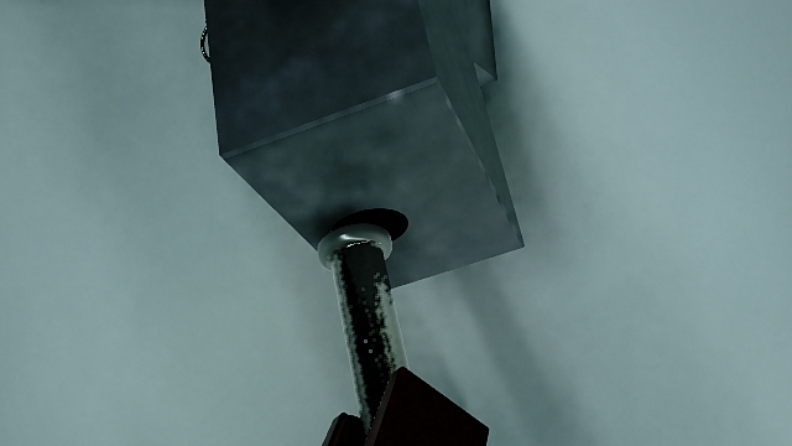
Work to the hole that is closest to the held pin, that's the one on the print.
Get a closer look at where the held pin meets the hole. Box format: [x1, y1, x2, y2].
[170, 116, 500, 446]
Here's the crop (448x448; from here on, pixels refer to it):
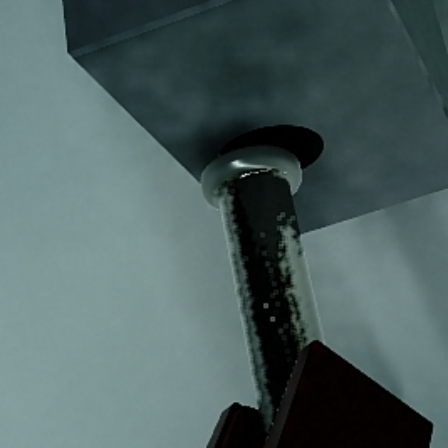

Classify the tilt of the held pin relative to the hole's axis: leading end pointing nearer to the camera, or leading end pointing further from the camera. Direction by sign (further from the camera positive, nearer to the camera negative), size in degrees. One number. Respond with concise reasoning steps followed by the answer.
If it were straight, the held pin would be seen about 62° from end-on
It's seen about 58° from end-on
Its tail end leans 62 - 58 = 4° nearer to the camera, so its leading end points further from the camera
Answer: 4

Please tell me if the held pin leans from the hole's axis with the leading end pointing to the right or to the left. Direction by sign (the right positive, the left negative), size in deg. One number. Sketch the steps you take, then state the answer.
Leading end at (249, 170)
30 mm back along its center line: (283, 336)
If it were straight, that would be at (279, 341)
The difference has a component of 5.2 px to the right
At about 6.56 px/mm, that's 5.2 / 6.56 = 0.8 mm
Its tail end leans asin(0.8 / 30) = 2° that way, so its leading end points to the left
Answer: -2

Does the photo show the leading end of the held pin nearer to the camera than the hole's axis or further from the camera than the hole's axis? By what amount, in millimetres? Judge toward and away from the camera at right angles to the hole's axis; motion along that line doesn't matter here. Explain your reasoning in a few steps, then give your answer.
Leading end at (249, 170), hole at (271, 153)
Gap along the axis ≈ 3.0 mm
Pushed straight in, it lands at (246, 155)
Its miss has a component of 3.0 px nearer to the camera
Scale that way ≈ 2.92 px/mm
Offset = 3.0 / 2.92 = 1.0 mm
Answer: 1.0 mm nearer

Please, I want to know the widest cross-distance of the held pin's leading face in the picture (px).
100

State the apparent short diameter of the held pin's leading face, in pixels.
52

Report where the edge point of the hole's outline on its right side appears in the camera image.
(323, 144)

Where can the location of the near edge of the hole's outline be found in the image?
(266, 126)

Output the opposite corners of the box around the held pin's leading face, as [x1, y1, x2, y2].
[199, 142, 298, 197]

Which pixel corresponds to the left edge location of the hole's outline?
(218, 163)

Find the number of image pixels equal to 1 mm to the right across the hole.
6.0
